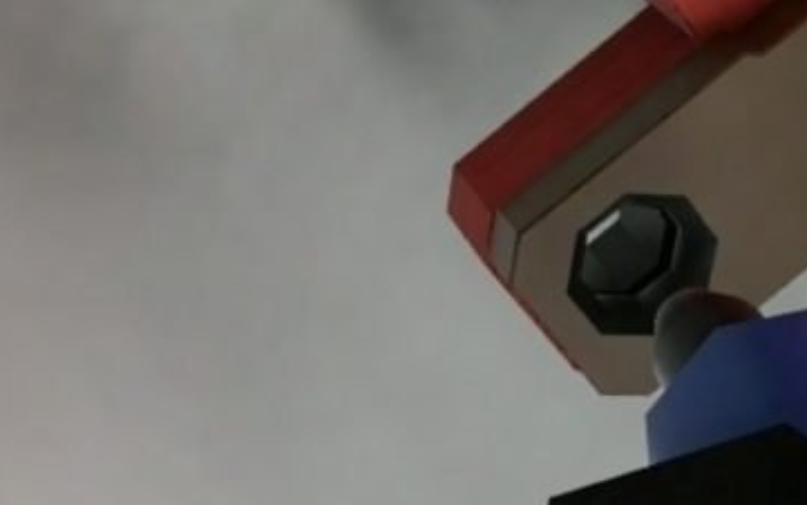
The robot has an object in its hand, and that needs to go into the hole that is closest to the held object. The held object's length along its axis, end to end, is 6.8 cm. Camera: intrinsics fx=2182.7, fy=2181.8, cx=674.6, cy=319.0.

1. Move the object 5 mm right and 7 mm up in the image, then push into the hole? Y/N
No. That move goes the wrong way. Move the object 5 mm right and 7 mm down in the image. Then slide it straight in.

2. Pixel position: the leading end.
x=687, y=317

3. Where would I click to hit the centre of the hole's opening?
x=642, y=266

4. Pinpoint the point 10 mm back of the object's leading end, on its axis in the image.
x=738, y=386

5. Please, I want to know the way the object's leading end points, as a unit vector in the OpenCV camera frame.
[-0.32, -0.43, 0.85]

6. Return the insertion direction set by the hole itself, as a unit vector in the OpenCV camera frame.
[-0.34, -0.40, 0.85]

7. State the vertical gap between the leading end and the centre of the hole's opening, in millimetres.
24 mm

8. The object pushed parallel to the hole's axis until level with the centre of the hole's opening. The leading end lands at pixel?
x=578, y=192
